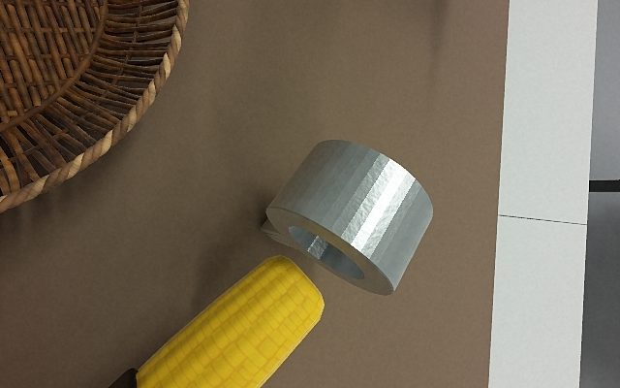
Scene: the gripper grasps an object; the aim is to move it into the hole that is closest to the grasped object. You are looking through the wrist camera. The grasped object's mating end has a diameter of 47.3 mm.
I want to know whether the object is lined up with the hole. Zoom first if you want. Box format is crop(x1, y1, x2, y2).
crop(120, 108, 400, 388)
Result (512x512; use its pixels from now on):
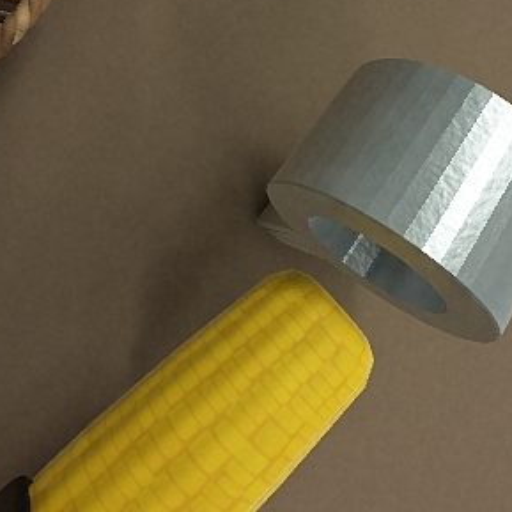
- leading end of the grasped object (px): [338, 307]
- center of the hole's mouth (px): [374, 266]
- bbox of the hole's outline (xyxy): [307, 216, 446, 313]
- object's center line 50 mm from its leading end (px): [213, 427]
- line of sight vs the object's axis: 86.1°
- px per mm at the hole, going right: 3.2
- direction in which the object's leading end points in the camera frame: [0.73, -0.63, 0.25]
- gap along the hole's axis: 16 mm
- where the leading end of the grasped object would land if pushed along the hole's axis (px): [366, 264]
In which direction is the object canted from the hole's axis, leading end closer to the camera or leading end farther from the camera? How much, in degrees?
closer, 2.9°
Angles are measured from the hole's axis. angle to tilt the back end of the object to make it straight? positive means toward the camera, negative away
+2.9°
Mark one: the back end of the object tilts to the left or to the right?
left
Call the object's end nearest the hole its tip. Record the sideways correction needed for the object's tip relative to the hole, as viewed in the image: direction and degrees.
Left, 13.4°
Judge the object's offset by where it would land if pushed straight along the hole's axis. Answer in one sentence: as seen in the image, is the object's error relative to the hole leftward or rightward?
Its error is leftward.
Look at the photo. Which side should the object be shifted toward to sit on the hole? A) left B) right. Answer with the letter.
B
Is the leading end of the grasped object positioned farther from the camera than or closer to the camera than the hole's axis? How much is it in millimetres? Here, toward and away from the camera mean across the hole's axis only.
Unclear from this view: probably between 2 mm closer and 9 mm farther. I'd look again from closer, or from another side.
